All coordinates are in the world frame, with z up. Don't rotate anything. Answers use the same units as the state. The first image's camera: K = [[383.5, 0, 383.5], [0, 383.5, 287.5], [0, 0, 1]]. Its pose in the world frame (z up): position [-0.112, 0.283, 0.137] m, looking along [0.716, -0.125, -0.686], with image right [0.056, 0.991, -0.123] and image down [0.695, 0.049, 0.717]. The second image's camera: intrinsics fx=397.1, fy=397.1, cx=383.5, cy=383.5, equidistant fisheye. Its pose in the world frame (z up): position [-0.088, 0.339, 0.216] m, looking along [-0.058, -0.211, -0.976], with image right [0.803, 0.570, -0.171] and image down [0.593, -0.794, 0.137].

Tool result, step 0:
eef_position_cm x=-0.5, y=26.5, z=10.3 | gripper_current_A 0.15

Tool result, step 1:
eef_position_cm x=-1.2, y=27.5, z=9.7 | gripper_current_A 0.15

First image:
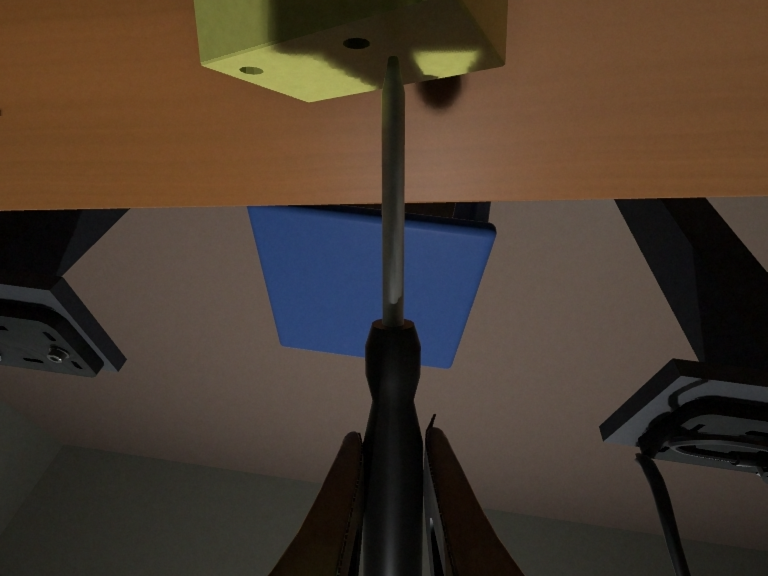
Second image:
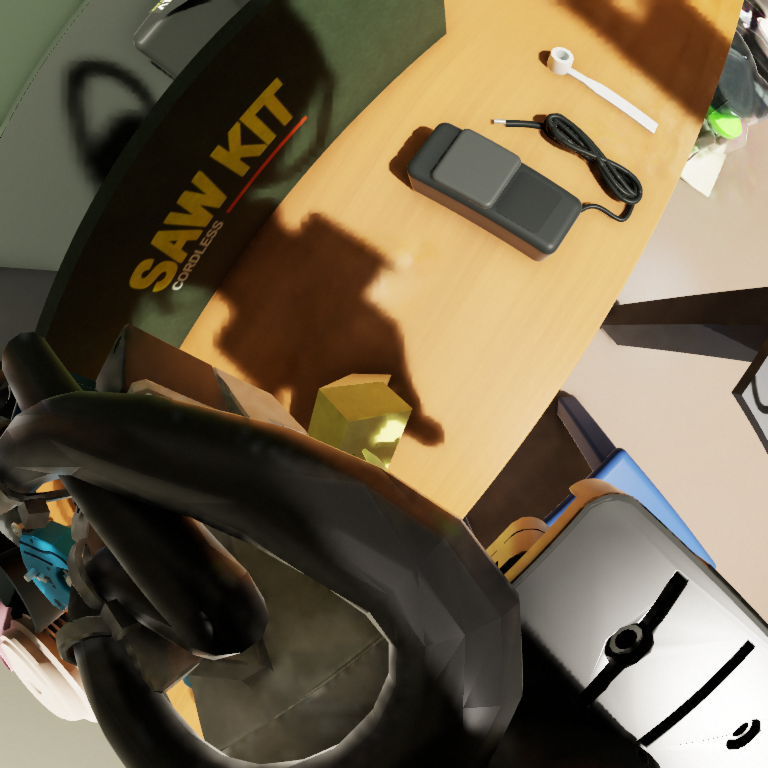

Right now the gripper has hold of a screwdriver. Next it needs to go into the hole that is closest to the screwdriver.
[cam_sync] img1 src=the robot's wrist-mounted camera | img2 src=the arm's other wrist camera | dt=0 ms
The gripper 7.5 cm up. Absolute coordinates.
x=-1.2, y=27.5, z=17.2
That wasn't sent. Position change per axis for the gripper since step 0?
x=-0.7, y=1.0, z=-0.6
